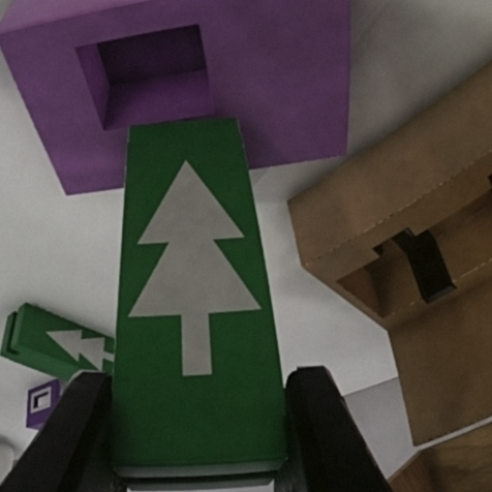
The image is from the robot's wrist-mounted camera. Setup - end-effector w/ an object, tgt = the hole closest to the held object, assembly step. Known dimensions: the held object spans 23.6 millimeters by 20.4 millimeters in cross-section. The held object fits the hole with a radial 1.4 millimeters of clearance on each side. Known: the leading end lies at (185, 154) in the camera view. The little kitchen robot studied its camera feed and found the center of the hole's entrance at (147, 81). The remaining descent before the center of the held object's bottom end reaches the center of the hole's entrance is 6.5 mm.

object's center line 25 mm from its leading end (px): (190, 241)
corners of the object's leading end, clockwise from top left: (127, 123), (237, 115), (236, 182), (138, 189)
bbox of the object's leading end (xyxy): [127, 115, 237, 189]
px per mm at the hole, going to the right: 4.6
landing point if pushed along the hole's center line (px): (184, 136)
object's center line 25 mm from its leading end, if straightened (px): (189, 241)
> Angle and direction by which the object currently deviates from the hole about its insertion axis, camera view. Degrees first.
6° clockwise
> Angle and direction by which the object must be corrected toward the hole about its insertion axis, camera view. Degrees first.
6° counterclockwise
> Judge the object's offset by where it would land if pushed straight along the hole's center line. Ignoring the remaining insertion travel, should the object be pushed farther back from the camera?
No.
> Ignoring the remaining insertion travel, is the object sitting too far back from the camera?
Yes.
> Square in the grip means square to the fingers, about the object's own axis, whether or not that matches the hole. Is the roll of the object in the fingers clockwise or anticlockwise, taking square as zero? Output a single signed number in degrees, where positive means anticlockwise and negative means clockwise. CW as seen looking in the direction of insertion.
-1
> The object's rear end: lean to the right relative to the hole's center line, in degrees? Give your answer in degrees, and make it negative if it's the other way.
+1
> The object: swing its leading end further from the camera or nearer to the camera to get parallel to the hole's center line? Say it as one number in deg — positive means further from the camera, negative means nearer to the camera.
0
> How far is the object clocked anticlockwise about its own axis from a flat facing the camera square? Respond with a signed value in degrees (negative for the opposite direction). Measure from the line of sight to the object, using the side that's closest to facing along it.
0
